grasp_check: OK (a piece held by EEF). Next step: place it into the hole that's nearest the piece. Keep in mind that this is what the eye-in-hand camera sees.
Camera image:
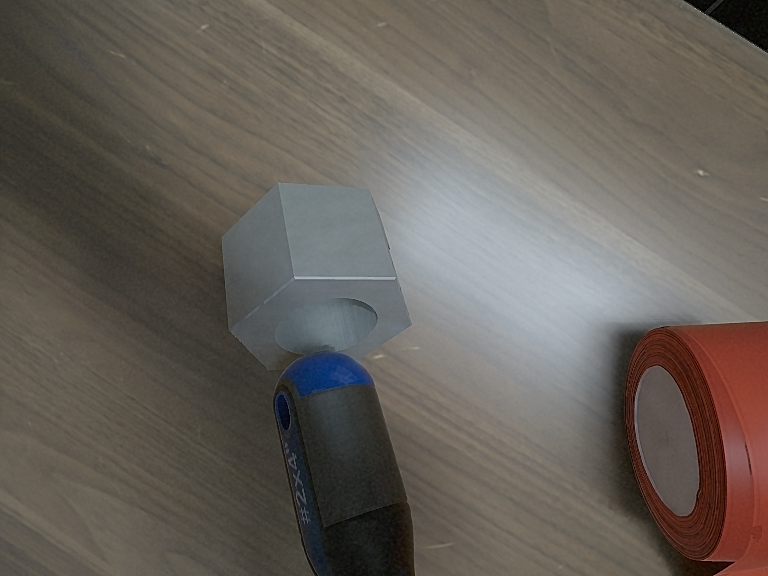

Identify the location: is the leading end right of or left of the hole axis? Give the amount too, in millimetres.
left, 6 mm

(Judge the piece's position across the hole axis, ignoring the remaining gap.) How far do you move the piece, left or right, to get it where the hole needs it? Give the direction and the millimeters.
6 mm right

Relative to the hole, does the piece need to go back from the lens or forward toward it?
Back from the lens, 2 mm.

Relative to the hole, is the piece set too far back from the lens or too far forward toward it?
Too far forward toward the lens, 2 mm.

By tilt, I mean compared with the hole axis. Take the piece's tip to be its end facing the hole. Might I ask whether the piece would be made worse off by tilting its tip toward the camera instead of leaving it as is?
Yes

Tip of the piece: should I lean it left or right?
Right.

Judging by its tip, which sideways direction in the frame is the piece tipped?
Left
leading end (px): [314, 356]
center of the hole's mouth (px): [326, 328]
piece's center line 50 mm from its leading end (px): [352, 510]
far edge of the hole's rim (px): [330, 353]
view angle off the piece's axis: 72°
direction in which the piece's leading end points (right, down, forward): [-0.28, -0.88, 0.39]
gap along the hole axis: 11 mm
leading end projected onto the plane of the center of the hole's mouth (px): [309, 329]
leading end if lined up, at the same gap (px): [332, 355]
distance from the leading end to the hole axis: 6 mm
